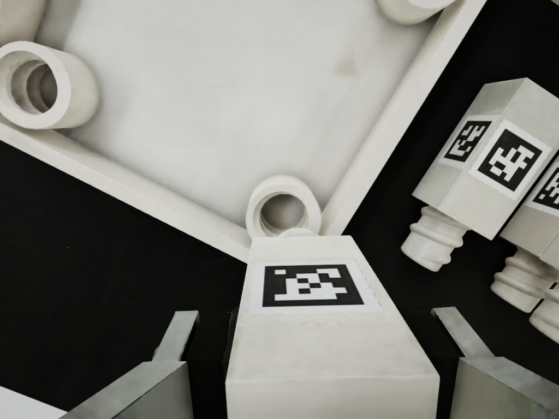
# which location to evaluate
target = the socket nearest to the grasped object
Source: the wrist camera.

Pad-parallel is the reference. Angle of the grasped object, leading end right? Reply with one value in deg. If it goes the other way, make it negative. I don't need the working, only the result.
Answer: -1
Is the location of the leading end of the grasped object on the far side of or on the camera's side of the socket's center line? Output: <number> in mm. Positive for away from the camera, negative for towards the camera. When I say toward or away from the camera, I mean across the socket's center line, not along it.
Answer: +8.5
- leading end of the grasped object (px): [297, 252]
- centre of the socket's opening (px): [281, 218]
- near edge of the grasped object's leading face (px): [293, 227]
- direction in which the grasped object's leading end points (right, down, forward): [-0.01, -0.25, 0.97]
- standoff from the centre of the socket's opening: 18.9 mm
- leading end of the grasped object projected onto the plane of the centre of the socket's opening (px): [294, 236]
